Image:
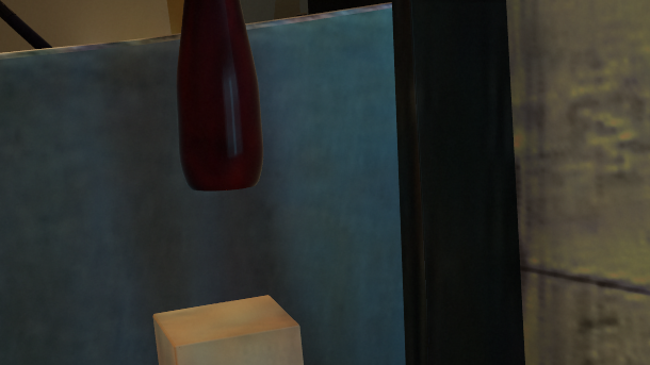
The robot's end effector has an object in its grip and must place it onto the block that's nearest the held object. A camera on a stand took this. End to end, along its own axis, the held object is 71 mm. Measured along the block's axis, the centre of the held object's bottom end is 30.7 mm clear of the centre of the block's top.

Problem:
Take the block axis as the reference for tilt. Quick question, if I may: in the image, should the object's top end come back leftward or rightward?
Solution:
It should come back 2.5° leftward.

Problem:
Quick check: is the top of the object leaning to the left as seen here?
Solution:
No.

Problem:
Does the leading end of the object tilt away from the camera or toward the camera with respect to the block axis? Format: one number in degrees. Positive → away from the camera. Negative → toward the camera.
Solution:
-4.4

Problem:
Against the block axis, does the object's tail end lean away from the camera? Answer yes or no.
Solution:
yes

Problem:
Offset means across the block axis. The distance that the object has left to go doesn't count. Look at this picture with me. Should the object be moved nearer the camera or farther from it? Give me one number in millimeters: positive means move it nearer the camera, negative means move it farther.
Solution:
-1.4 mm

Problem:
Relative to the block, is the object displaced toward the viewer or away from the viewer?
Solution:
Toward the viewer

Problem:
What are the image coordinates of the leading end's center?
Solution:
(223, 186)

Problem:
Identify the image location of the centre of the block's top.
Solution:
(224, 318)

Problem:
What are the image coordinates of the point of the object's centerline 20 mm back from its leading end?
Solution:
(217, 96)

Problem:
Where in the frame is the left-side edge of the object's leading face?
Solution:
(186, 188)

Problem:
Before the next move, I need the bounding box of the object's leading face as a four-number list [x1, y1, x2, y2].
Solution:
[186, 181, 260, 191]

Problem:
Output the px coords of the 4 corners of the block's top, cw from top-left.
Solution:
(151, 313), (270, 293), (300, 324), (173, 346)

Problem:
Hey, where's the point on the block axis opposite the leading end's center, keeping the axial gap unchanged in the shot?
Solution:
(209, 186)

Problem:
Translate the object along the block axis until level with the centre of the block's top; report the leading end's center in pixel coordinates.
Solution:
(237, 319)

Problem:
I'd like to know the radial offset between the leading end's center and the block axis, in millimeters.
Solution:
3.4
